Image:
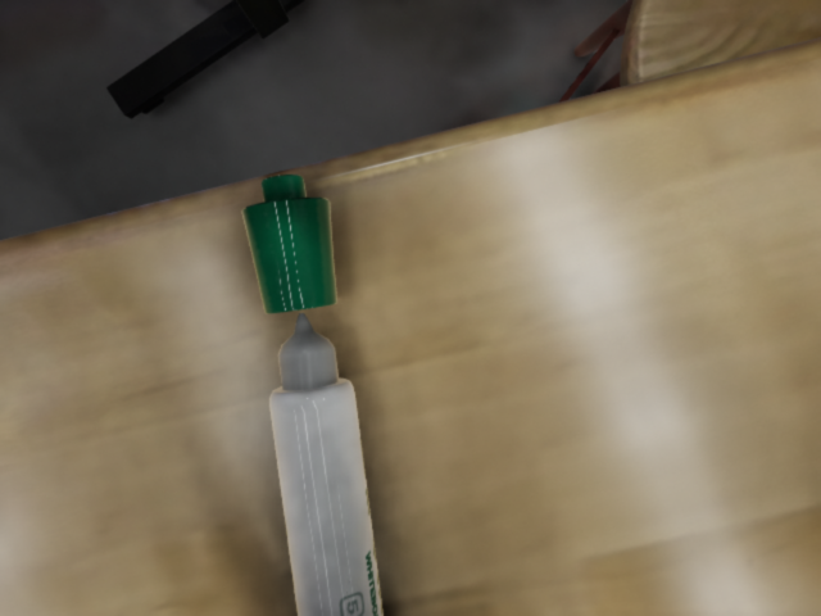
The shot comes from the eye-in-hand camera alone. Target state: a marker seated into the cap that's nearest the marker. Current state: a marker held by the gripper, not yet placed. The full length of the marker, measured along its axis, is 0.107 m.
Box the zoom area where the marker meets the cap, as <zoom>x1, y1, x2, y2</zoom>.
<zoom>190, 280, 450, 540</zoom>
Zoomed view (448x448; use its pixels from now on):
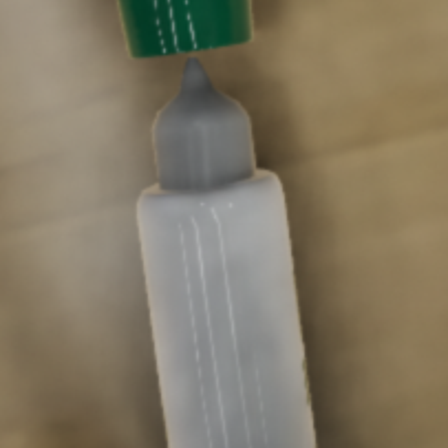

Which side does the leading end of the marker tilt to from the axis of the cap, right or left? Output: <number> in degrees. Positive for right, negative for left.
1

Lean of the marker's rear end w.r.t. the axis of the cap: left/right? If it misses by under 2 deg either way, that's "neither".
neither

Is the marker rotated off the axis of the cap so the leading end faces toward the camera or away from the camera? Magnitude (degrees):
away, 1 deg
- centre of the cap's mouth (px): [192, 49]
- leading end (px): [192, 57]
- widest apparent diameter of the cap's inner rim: 114 px
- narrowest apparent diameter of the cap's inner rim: 3 px
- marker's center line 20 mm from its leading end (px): [213, 221]
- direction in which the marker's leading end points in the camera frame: [-0.12, -0.99, -0.04]
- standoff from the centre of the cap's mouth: 0.9 mm
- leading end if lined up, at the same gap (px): [193, 57]
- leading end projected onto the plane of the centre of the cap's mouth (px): [190, 50]
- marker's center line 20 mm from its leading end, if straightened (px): [216, 220]
